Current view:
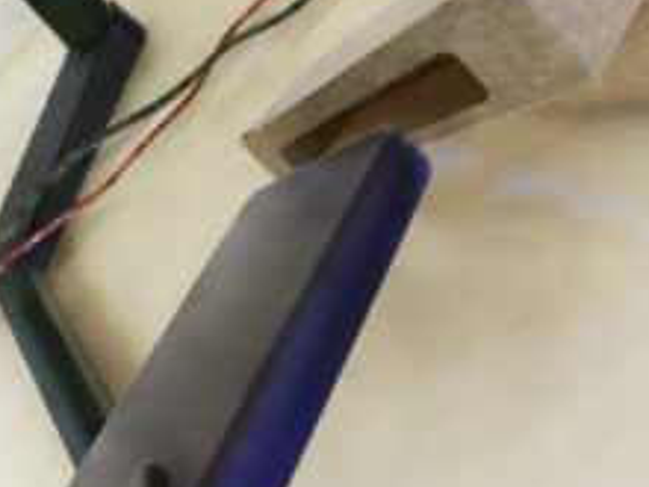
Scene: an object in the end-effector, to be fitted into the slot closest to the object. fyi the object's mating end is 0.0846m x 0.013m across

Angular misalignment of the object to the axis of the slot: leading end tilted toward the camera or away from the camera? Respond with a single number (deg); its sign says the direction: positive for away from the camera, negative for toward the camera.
-3
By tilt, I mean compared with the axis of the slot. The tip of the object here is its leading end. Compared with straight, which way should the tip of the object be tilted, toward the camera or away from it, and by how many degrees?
Away from the camera, 3°
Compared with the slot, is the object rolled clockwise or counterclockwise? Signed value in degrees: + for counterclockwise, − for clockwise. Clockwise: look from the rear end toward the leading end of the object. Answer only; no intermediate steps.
1
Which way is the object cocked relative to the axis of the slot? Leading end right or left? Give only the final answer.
Left
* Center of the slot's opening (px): (358, 128)
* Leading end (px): (326, 172)
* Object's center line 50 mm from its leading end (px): (229, 344)
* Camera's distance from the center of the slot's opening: 16.3 cm
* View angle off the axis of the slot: 56°
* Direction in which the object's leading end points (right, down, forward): [0.50, -0.77, 0.40]
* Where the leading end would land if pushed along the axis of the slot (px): (357, 132)
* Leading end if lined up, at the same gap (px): (325, 169)
